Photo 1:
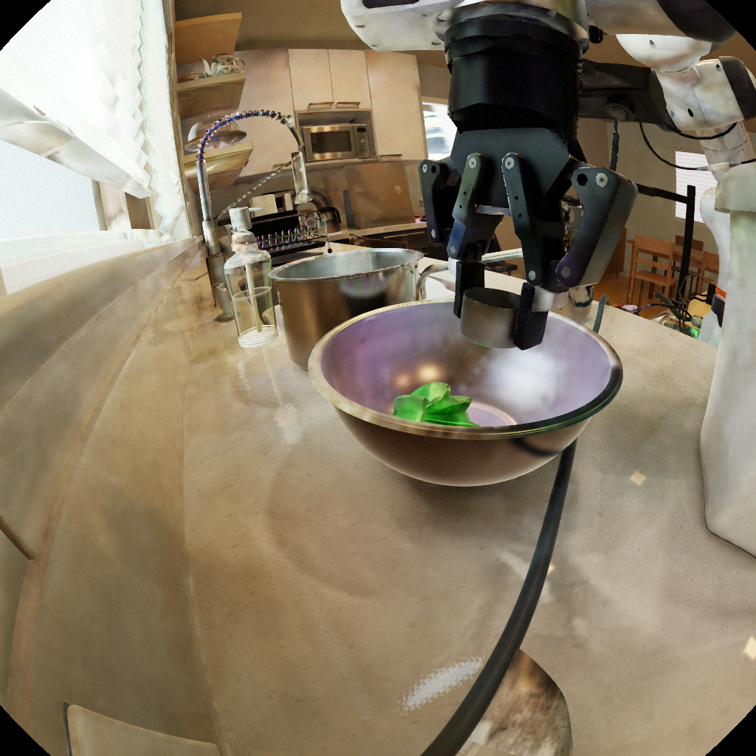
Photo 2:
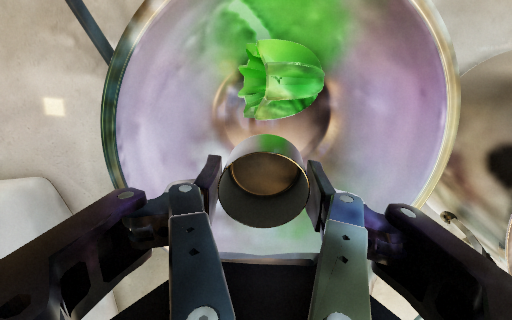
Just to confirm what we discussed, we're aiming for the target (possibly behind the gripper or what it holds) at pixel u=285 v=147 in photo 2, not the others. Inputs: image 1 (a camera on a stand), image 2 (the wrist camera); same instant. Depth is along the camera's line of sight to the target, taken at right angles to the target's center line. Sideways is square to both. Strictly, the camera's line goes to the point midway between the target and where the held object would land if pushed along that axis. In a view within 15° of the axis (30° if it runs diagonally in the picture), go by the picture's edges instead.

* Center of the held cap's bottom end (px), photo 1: (491, 335)
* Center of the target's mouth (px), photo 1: (467, 342)
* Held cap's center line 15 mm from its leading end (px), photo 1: (495, 313)
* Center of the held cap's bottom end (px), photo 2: (264, 167)
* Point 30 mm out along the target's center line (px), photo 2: (296, 166)
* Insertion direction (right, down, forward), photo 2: [-0.07, -0.34, 0.94]
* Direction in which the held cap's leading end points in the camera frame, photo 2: [0.02, -0.43, 0.90]
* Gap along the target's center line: 5 mm
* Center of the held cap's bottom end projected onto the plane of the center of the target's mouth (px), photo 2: (263, 163)
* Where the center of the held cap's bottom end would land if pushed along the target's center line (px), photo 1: (490, 343)
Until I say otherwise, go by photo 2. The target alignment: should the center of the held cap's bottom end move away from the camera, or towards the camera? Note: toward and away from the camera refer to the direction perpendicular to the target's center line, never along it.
Towards
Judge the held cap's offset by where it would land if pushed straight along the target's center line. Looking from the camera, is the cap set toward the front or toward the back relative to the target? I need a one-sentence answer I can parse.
It is set toward the back.
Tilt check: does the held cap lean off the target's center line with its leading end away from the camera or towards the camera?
Towards
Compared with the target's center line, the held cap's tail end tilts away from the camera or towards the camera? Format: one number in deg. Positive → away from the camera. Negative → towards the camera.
3
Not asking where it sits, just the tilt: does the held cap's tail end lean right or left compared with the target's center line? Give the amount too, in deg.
7° left
